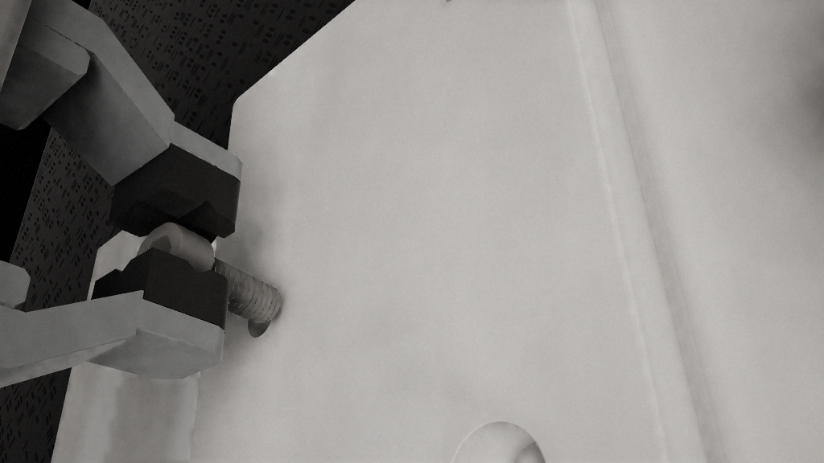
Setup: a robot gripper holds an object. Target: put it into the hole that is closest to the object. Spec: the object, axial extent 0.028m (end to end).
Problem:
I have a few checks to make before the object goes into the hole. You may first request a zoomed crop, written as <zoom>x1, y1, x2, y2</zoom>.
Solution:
<zoom>200, 240, 340, 380</zoom>
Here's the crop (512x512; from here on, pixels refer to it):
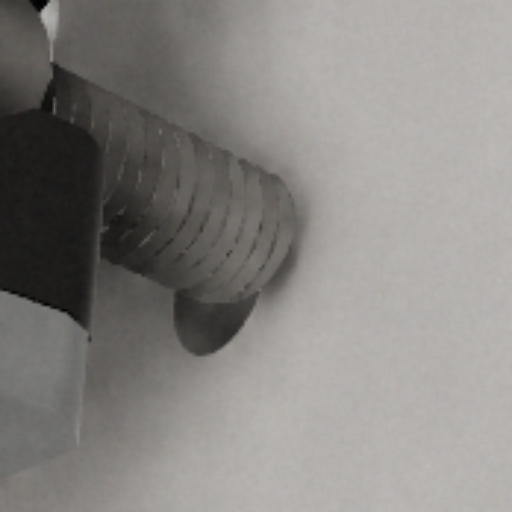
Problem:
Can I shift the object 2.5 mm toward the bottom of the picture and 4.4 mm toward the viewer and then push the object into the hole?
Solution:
No. That move goes the wrong way. Tilt the object's back end 5° toward the bottom of the picture and 9° away from the viewer, pivoting on its leading end. Shift the object 2.5 mm toward the bottom of the picture and 4.4 mm away from the viewer. Then slide it straight in.
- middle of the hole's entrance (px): x=218, y=278
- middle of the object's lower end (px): x=241, y=239
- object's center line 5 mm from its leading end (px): x=177, y=209
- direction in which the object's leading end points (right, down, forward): [0.55, 0.41, 0.72]
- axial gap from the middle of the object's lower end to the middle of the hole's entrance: 2.2 mm
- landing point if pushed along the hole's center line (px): x=271, y=250
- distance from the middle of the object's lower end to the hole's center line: 5.1 mm
